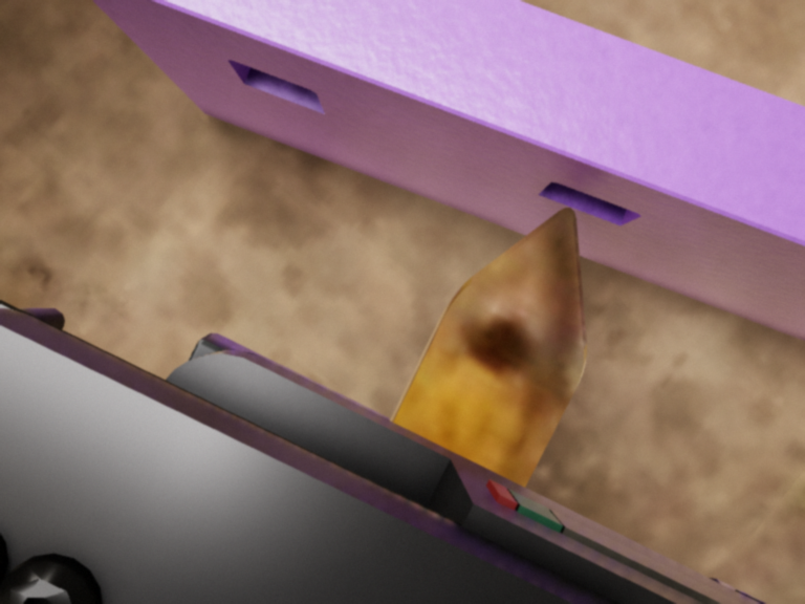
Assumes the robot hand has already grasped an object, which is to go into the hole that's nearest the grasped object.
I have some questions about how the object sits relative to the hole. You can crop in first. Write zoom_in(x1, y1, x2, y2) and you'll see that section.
zoom_in(320, 60, 760, 500)
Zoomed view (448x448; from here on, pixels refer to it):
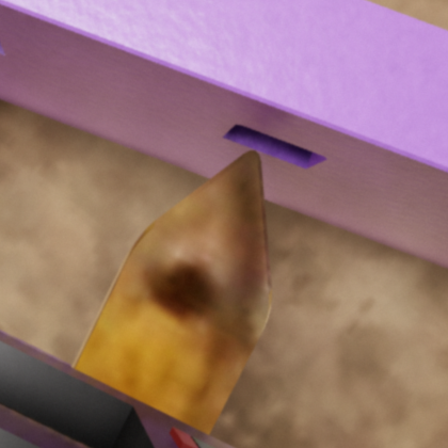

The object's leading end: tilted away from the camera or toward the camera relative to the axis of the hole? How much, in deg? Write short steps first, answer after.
If it were straight, the object would be seen about 78° from end-on
It's seen about 71° from end-on
Its tail end leans 78 - 71 = 7° toward the camera, so its leading end points away from the camera
Answer: Away, 7°

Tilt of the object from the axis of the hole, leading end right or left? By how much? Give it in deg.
Right, 4°

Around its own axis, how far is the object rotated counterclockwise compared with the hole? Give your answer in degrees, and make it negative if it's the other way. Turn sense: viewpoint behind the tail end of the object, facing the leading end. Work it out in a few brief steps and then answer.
Across its leading end, its midline runs from (239, 154) to (256, 162)
Matched to the hole, that would run from (239, 154) to (256, 162)
So it's rolled about 0°
Answer: 0

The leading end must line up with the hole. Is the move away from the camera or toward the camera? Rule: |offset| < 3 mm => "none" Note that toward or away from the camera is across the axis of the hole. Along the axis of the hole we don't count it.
none

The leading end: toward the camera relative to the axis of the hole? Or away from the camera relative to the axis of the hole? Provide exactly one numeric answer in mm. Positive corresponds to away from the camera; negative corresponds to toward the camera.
1.1
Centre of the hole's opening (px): (273, 147)
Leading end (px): (247, 158)
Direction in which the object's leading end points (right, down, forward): [0.44, -0.89, 0.14]
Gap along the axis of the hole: 3.5 mm
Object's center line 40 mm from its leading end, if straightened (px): (176, 345)
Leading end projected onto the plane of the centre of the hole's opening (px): (254, 142)
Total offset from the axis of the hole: 4.0 mm
